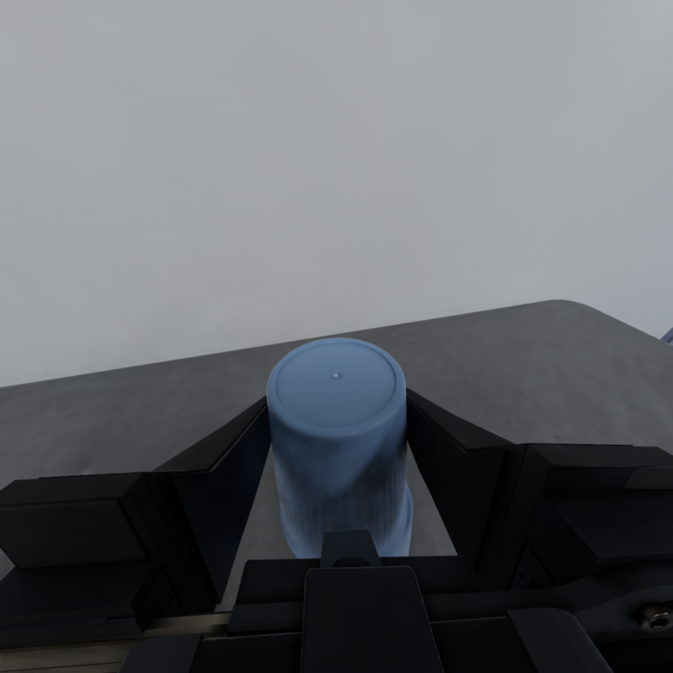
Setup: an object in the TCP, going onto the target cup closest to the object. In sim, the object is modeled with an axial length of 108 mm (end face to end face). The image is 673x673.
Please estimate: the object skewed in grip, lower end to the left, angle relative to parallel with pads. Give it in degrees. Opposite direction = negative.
-1
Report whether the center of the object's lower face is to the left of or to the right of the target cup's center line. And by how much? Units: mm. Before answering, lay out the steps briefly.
Lower end at (342, 491), target cup at (371, 496)
Gap along the axis ≈ 12.0 mm
Pushed straight on, it lands at (343, 498)
Its miss has a component of 28.6 px to the left
Scale that way ≈ 1.42 px/mm
Offset = 28.6 / 1.42 = 20.1 mm
=> left, 20.1 mm
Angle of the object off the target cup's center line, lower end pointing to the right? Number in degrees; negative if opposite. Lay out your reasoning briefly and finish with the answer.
Lower end at (342, 491)
50 mm back along its center line: (340, 451)
If it were straight, that would be at (341, 457)
The difference has a component of 1.8 px to the left
At about 1.81 px/mm, that's 1.8 / 1.81 = 1.0 mm
Its upper end leans asin(1.0 / 50) = 1° that way, so its lower end points to the right
=> 1
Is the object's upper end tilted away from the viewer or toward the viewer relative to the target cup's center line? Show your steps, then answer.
If it were straight, the object would be seen about 18° from end-on
It's seen about 22° from end-on
Its upper end leans 22 - 18 = 4° away from the viewer, so its lower end points toward the viewer
=> away
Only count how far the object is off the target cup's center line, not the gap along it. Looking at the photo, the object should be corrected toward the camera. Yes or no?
No
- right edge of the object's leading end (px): (407, 501)
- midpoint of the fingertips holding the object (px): (337, 397)
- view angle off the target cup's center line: 18°
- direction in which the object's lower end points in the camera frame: [0.04, 0.83, 0.56]
